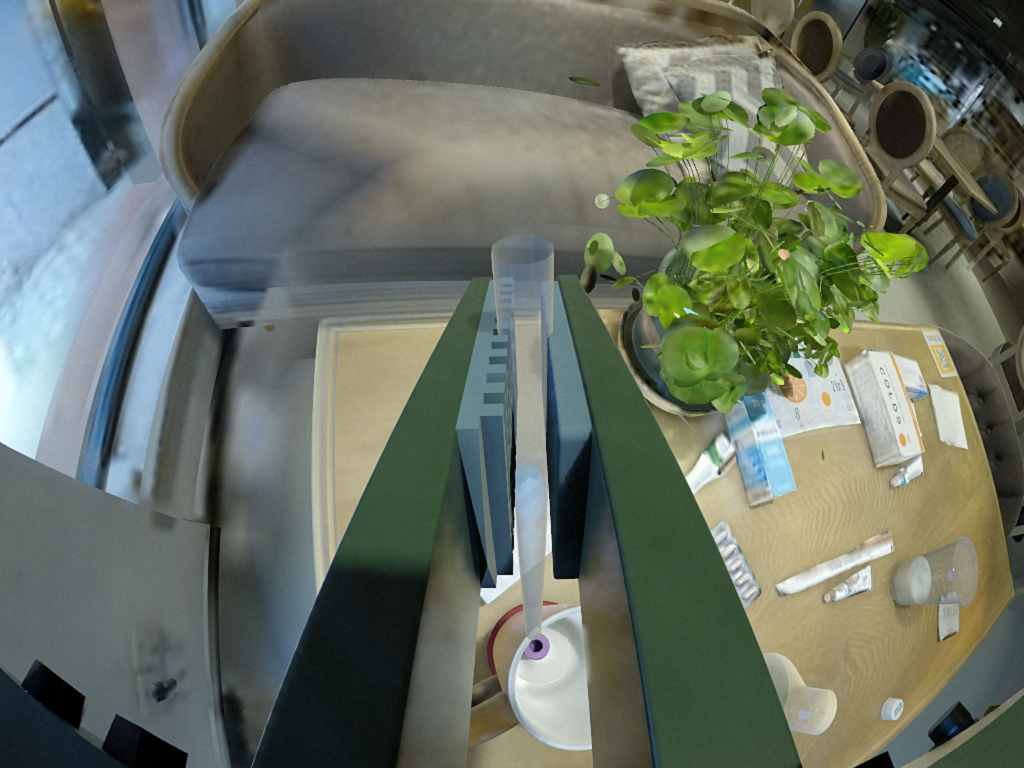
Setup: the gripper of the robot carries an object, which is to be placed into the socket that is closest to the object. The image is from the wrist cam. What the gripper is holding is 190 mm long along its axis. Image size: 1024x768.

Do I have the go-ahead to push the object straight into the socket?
No. Swing the object's rear end 7 deg down in the image, pivoting on its leading end. Then guide it straight in.
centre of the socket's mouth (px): (535, 645)
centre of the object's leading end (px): (533, 633)
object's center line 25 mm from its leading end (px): (533, 621)
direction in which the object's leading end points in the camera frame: [0.05, 0.69, 0.72]

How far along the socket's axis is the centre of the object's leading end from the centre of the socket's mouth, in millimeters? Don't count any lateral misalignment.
Unclear when looking along the axis: probably 104 to 138 mm. A look from the side would settle it.
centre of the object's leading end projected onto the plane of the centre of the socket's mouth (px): (536, 645)
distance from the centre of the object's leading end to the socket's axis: 0 mm
